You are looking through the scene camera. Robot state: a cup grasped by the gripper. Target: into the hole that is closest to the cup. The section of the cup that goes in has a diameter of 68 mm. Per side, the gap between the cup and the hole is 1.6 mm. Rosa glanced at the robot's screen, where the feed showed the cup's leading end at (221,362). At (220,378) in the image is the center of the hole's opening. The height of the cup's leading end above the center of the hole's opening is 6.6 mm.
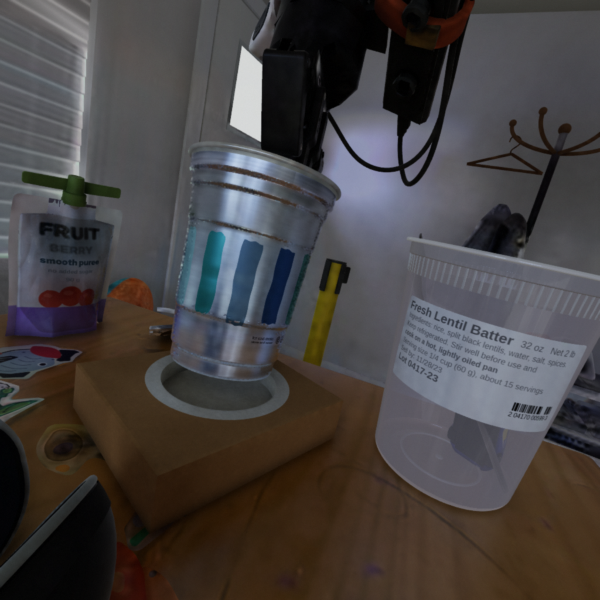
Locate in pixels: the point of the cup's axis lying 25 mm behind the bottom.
(230,325)

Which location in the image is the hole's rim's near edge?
(215,409)

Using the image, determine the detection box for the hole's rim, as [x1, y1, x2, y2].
[160, 354, 276, 410]

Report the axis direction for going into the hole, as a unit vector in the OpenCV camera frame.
[-0.21, 0.95, 0.22]

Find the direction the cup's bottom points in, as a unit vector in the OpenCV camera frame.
[-0.25, 0.97, 0.07]

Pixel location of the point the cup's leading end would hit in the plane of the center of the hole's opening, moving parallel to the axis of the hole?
(220,371)

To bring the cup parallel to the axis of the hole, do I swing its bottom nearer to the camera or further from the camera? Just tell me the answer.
Further

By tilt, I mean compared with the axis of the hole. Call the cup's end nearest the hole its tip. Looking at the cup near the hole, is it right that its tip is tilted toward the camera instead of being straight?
Yes

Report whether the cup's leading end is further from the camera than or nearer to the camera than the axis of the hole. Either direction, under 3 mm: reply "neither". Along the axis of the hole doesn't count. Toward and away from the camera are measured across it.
Further

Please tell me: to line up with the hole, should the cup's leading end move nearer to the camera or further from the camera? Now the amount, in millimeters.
10 mm nearer

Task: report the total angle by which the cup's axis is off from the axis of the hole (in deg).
9
